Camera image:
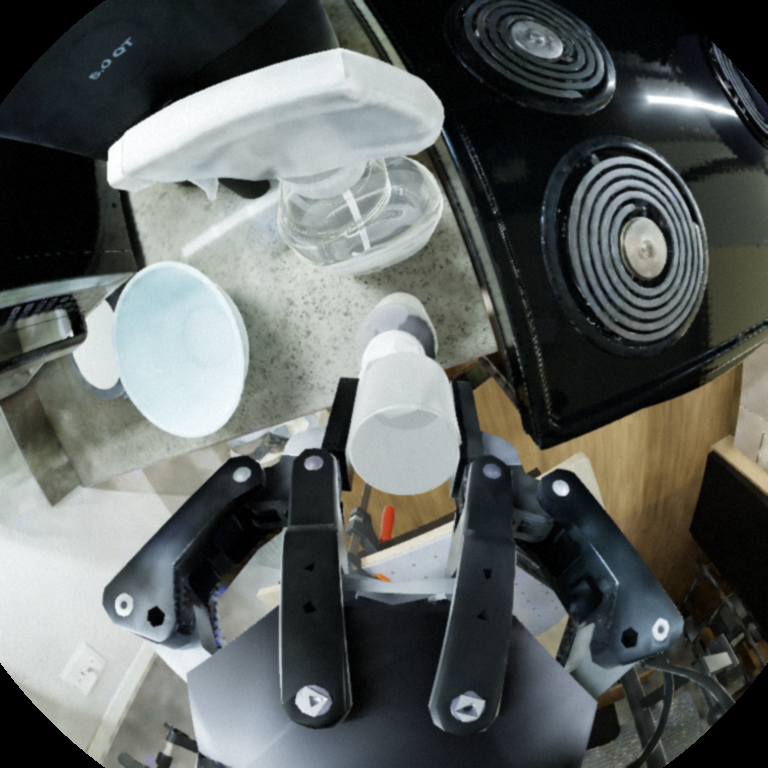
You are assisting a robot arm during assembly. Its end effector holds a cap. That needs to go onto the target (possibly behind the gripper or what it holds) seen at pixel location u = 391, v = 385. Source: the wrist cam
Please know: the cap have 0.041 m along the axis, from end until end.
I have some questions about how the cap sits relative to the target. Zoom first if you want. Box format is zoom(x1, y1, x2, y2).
zoom(310, 300, 490, 480)
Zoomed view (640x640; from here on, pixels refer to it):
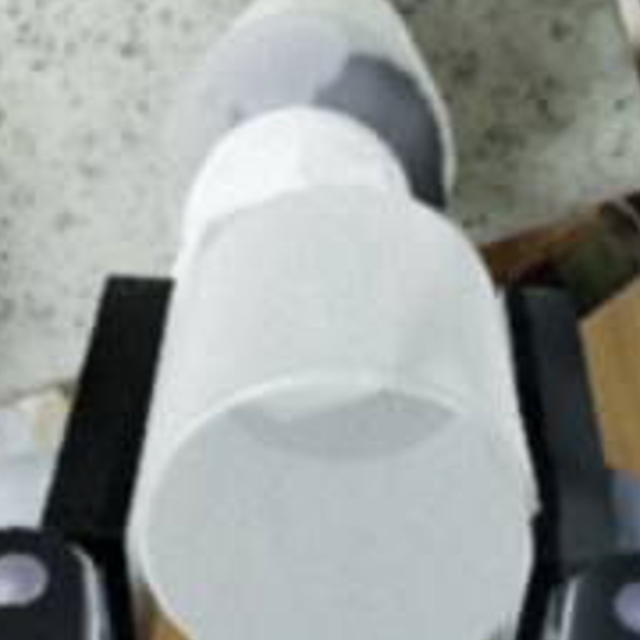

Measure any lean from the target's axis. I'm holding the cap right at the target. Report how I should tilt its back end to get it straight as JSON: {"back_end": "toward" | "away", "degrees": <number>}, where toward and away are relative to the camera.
{"back_end": "toward", "degrees": 5}

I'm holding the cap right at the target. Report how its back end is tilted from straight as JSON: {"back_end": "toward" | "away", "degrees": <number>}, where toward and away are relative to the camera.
{"back_end": "away", "degrees": 5}

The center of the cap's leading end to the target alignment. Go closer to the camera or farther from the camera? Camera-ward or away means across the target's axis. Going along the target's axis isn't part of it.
closer

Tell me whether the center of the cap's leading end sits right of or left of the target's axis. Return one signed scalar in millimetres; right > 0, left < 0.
+6

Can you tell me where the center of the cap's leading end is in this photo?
(340, 334)

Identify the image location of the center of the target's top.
(290, 304)

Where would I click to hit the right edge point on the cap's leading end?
(497, 346)

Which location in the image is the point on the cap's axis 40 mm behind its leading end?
(335, 546)

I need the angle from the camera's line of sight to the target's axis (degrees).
20°

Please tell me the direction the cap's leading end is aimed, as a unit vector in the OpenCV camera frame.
[0.07, -0.41, 0.91]

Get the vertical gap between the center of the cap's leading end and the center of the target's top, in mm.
4 mm

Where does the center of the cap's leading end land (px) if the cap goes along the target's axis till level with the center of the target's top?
(340, 321)

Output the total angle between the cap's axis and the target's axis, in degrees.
5°
